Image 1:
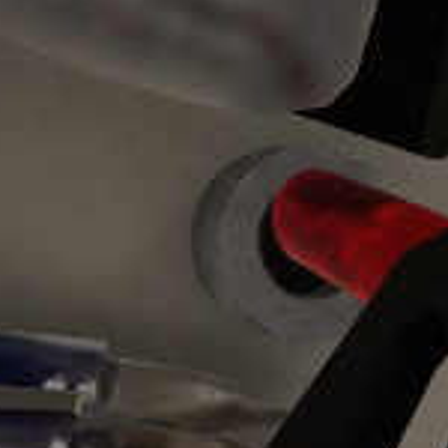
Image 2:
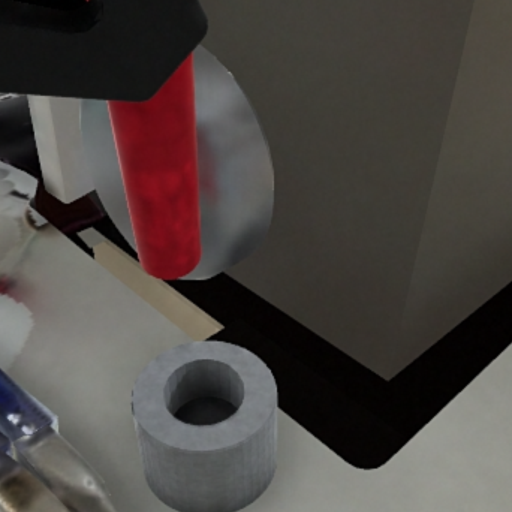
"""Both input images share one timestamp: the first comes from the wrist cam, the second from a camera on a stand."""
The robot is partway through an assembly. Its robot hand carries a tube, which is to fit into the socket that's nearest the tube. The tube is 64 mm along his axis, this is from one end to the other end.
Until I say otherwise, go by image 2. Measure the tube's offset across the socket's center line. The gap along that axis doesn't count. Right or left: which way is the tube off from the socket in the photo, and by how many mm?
Left, 4 mm

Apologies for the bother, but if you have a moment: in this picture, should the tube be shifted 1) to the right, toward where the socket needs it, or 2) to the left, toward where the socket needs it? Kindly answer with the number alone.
1

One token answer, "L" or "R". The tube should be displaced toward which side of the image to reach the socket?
R

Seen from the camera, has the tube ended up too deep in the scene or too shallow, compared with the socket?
Too deep

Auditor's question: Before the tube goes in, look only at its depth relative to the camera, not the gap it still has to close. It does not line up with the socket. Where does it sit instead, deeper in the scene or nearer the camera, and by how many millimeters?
Deeper in the scene, 8 mm

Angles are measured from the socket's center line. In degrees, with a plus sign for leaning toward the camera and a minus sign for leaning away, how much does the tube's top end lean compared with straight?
+11°
